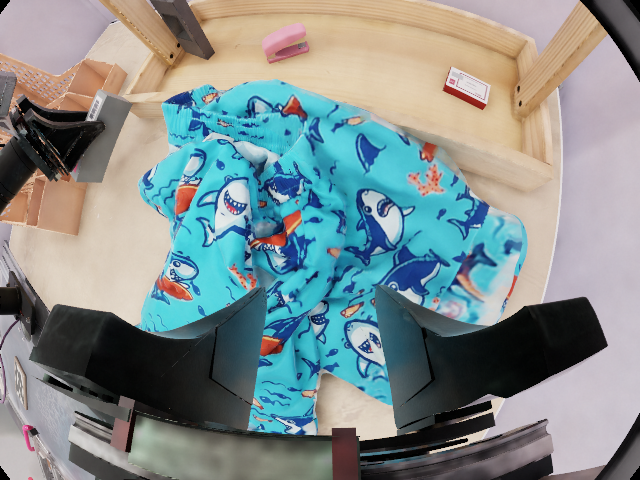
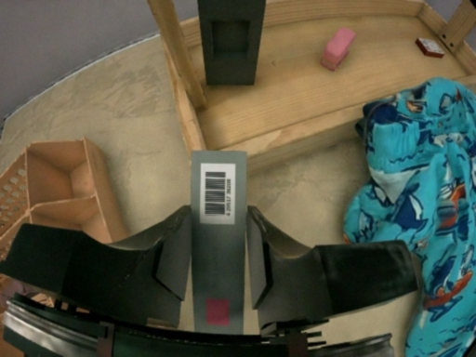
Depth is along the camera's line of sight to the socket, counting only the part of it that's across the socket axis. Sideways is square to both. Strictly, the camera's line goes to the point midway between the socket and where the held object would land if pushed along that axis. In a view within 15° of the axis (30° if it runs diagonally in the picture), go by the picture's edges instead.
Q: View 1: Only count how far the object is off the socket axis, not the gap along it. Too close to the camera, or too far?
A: Too far.

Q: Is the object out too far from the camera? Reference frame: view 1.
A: Yes

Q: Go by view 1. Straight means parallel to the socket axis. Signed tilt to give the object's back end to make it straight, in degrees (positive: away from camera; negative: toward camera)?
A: -9°

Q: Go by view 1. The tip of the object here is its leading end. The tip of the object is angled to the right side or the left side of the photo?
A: It is angled to the left side.

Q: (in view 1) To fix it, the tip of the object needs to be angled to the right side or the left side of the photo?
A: It needs to be angled to the right side.
